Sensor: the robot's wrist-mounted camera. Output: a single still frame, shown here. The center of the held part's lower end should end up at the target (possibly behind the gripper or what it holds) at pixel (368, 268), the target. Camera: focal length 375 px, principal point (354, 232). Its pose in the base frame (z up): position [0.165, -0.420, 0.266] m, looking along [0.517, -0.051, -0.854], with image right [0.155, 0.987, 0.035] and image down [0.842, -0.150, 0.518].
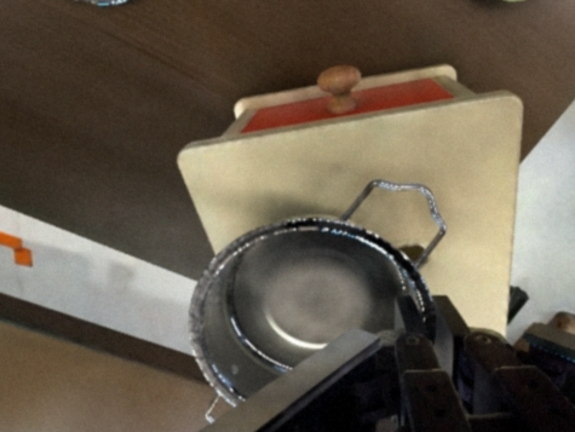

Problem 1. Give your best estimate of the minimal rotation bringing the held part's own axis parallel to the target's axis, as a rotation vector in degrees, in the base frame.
[2, 12, 0]
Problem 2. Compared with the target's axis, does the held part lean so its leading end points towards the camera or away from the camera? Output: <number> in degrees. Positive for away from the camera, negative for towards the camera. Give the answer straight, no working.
12
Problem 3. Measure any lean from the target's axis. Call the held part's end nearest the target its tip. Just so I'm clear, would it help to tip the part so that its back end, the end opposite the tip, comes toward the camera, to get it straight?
No
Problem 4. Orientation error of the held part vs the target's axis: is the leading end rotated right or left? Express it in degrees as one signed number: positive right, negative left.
0
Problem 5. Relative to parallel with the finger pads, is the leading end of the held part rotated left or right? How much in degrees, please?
0 degrees
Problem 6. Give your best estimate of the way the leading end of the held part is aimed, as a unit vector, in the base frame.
[0.21, -0.03, -0.98]
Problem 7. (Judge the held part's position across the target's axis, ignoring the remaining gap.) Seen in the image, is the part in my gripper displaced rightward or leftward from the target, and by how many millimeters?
Leftward, 24.9 mm
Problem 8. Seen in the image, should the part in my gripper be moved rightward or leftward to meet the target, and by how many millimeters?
Rightward, 24.9 mm
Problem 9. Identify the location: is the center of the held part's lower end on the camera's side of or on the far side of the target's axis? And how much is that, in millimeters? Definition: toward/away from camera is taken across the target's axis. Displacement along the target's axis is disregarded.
far side, 4.5 mm
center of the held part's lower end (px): (318, 299)
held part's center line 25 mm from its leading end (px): (314, 329)
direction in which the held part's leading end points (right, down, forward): [-0.03, -0.32, 0.95]
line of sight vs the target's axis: 37 degrees
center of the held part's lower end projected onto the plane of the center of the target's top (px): (320, 276)
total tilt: 12 degrees
